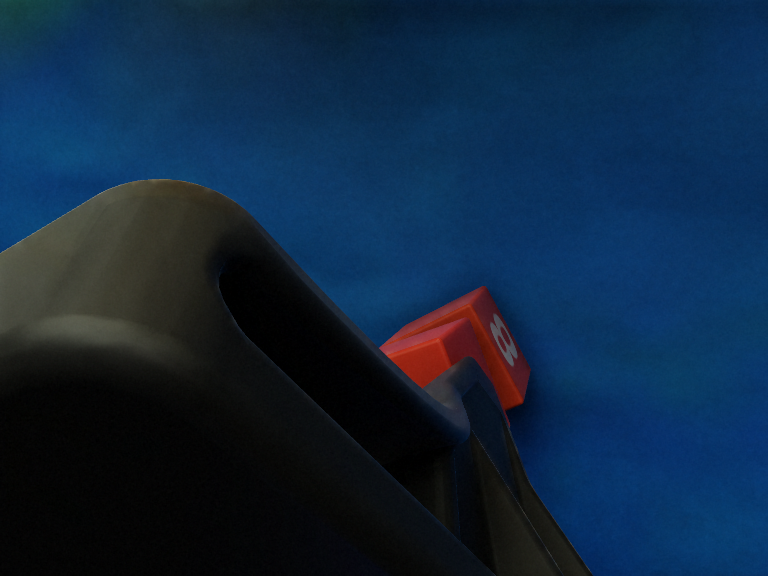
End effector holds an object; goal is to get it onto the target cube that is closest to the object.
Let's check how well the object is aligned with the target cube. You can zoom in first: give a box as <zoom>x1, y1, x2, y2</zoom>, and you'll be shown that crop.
<zoom>320, 210, 610, 500</zoom>
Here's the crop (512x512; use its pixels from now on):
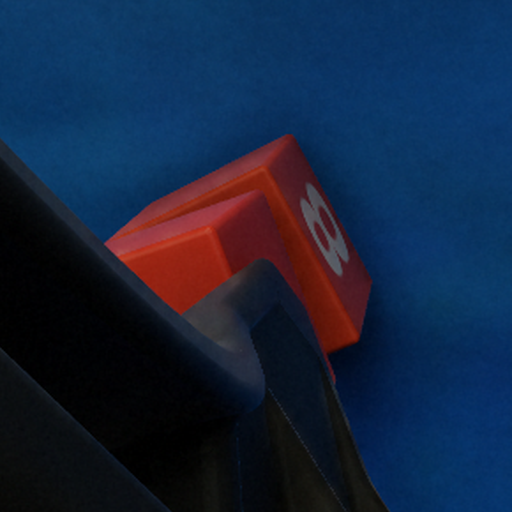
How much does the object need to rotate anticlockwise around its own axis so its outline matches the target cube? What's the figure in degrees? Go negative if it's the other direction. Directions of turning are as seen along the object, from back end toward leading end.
6.5
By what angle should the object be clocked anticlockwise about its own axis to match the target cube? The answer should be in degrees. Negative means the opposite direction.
6.5
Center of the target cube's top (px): (225,293)
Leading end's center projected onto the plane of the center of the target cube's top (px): (213,304)
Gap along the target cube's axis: 4.6 mm
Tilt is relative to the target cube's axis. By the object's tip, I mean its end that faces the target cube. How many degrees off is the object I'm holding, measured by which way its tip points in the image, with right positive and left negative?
2.6°
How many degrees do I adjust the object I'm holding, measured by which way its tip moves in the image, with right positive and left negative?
-2.6°
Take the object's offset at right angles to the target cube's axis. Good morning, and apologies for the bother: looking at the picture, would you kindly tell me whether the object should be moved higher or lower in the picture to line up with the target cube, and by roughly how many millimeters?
Higher, by 1.8 mm
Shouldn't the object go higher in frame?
Yes
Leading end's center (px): (206,313)
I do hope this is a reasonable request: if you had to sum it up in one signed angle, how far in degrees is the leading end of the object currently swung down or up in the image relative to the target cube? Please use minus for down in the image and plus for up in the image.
-3.6°
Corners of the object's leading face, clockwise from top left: (83,250), (263,186), (339,382), (153,433)
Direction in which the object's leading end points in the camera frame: [0.34, -0.10, 0.94]
